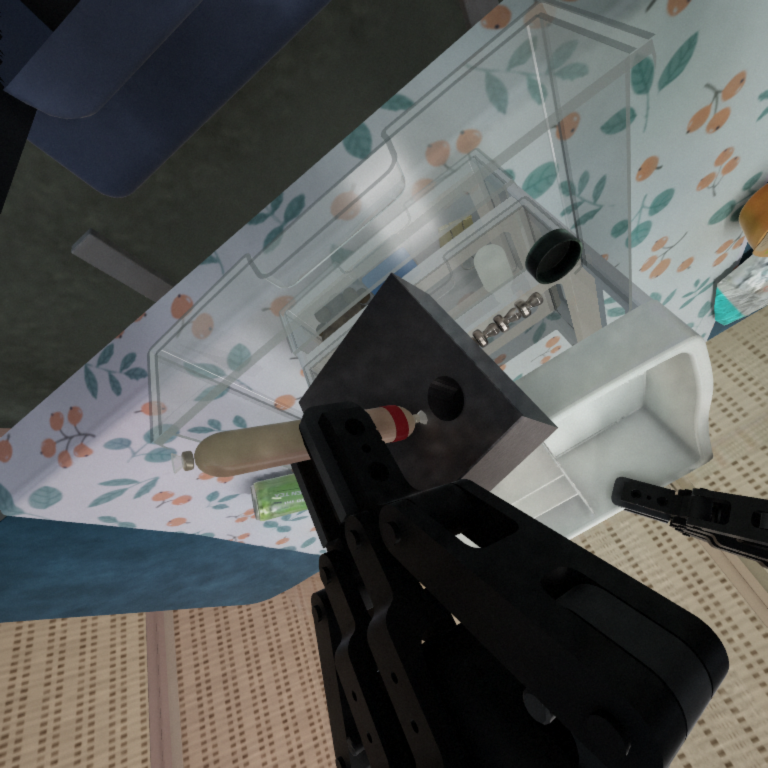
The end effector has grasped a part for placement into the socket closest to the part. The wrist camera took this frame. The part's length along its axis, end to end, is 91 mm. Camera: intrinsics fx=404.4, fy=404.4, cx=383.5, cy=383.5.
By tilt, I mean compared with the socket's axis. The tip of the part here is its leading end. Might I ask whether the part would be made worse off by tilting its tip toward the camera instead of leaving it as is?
Yes

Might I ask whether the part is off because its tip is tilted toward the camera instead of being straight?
Yes

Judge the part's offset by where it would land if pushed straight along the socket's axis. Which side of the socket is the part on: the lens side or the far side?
the far side

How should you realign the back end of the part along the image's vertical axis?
Tilt it up

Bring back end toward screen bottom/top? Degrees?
Toward screen top, 19°

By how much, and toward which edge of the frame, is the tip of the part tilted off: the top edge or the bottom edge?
19° toward the top edge

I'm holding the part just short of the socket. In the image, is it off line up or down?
down

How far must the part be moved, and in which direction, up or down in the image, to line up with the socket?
9.6 mm up

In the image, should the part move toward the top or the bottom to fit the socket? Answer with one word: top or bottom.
top
